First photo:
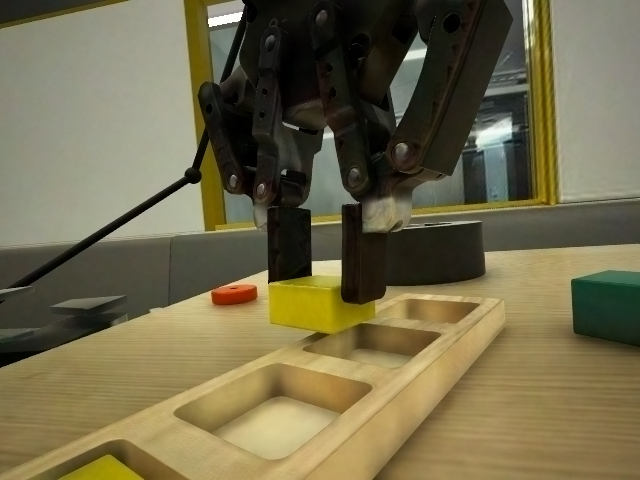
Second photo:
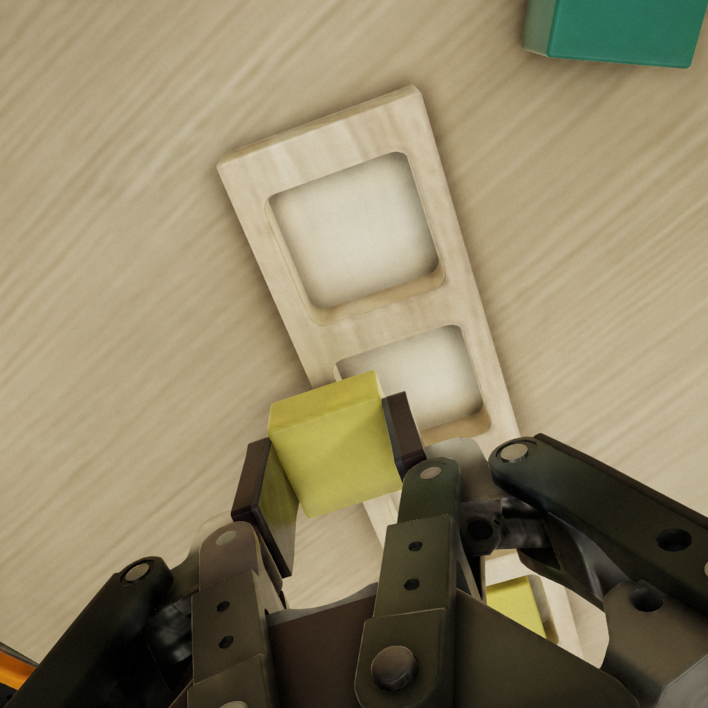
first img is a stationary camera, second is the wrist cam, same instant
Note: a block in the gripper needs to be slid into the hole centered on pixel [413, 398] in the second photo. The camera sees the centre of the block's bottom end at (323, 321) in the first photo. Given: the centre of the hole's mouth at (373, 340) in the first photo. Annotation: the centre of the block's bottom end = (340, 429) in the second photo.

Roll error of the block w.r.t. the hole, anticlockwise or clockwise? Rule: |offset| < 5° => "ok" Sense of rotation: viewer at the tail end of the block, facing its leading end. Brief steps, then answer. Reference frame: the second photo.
Across its leading end, its midline runs from (289, 446) to (391, 412)
Matched to the hole, that would run from (289, 446) to (391, 413)
So it's rolled about 0°
Answer: ok
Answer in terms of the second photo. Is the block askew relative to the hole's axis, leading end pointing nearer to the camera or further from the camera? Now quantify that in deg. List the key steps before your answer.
If it were straight, the block would be seen about 34° from end-on
It's seen about 30° from end-on
Its tail end leans 34 - 30 = 4° nearer to the camera, so its leading end points further from the camera
Answer: Further, 4°
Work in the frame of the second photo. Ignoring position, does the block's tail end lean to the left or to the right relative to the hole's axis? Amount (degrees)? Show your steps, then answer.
Leading end at (340, 429)
10 mm back along its center line: (340, 447)
If it were straight, that would be at (340, 449)
The difference has a component of 0.2 px to the right
At about 3.56 px/mm, that's 0.2 / 3.56 = 0.1 mm
Its tail end leans asin(0.1 / 10) = 1° that way, so its leading end points to the left
Answer: Right, 1°
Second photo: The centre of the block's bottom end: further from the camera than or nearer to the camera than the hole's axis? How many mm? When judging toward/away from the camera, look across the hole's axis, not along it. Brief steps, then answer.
The second photo: leading end at (340, 429), hole at (413, 398)
The first photo: leading end at (323, 321), hole at (373, 340)
Let g be the gap along the axis, d the offset away from the second photo's camera, and s the offset to the right in the second photo
s ≈ -22.7 mm
In the second photo it looks 4.4 mm out along the axis: 0.53 g + 0.85 d + 0.09 s = 4.4
In the first photo it looks 8.5 mm out along the axis: 0.95 g - 0.22 d - 0.22 s = 8.5
Solving: g = 4.8 mm, d = 4.6 mm
Answer: Further, 4.6 mm
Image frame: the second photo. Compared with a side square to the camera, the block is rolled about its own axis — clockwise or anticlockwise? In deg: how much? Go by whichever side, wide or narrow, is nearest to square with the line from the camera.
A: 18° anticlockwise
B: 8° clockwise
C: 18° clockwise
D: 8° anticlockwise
A
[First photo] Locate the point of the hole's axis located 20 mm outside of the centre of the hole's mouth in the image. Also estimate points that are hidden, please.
(369, 287)
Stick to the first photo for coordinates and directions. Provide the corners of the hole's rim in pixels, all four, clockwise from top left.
(297, 349), (356, 321), (445, 332), (397, 369)
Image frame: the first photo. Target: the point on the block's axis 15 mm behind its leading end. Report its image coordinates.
(322, 284)
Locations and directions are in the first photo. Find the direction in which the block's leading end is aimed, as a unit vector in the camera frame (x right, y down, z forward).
[0.03, 1.00, 0.01]
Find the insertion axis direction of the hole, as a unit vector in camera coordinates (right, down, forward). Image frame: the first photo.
[0.08, 1.00, 0.05]
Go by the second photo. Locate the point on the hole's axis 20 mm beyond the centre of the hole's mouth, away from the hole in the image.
(422, 436)
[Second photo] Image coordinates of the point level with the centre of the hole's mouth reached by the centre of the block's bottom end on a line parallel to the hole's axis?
(339, 420)
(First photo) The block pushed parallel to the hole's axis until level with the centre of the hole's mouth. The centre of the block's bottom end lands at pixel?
(324, 333)
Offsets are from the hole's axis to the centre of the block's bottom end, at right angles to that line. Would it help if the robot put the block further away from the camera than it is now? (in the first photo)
No
